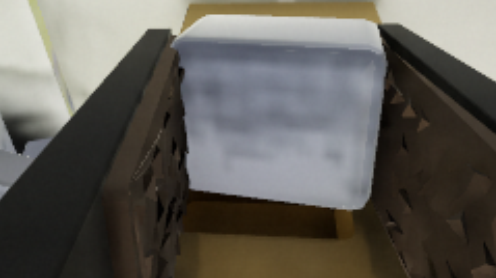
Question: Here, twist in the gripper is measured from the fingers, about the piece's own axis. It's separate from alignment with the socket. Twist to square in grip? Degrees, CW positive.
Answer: -13°
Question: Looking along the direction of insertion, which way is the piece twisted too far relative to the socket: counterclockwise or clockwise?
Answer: clockwise
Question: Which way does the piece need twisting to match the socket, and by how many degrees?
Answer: Counterclockwise, 9°
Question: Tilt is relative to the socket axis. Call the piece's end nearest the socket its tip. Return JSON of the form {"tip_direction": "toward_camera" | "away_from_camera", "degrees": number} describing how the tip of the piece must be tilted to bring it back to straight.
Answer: {"tip_direction": "away_from_camera", "degrees": 15}
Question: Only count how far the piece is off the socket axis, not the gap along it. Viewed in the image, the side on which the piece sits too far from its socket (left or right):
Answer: Right
